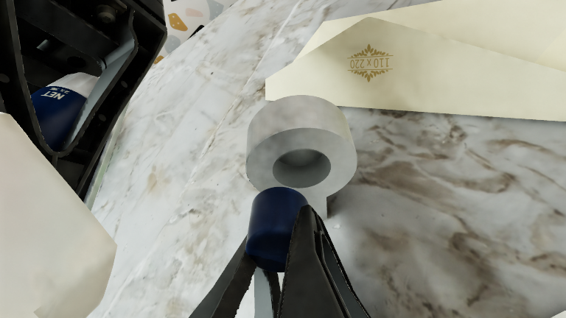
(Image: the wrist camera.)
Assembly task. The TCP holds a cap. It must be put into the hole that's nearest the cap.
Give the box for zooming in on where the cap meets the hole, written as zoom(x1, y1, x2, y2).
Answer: zoom(180, 90, 390, 300)
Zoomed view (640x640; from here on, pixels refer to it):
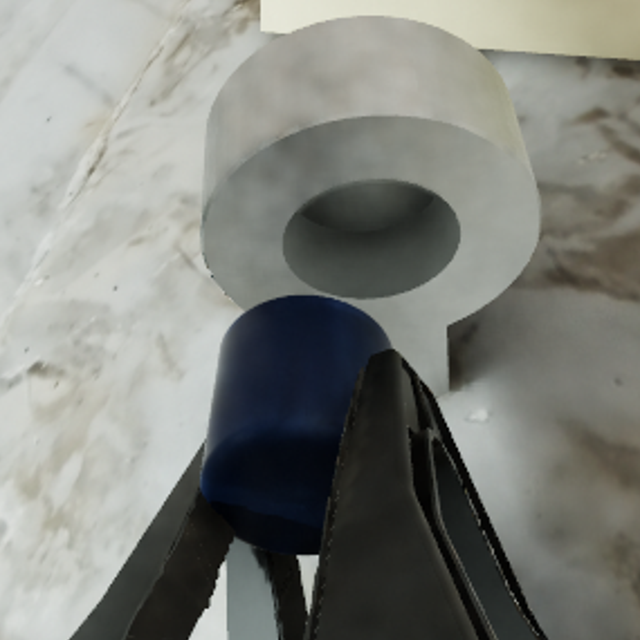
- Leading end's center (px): (306, 360)
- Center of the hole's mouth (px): (371, 243)
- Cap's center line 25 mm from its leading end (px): (299, 497)
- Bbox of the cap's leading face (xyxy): [219, 293, 394, 421]
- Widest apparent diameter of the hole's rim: 179 px
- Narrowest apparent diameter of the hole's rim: 118 px
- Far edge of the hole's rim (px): (373, 298)
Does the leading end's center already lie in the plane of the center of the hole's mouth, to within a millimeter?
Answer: No
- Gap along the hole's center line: 15.6 mm
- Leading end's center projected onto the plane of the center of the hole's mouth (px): (302, 280)
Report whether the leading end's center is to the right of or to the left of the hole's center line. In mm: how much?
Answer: Left, 11.2 mm
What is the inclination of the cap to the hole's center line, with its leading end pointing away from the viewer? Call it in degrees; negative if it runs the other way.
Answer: 11.2
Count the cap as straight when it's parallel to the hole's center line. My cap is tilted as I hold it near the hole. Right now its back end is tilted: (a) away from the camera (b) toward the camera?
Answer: b
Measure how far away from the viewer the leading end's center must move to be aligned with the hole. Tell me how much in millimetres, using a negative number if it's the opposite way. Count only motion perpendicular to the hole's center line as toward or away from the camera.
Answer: -7.7
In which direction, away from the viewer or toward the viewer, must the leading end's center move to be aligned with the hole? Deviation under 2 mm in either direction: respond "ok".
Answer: Toward
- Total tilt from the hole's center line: 11.6°
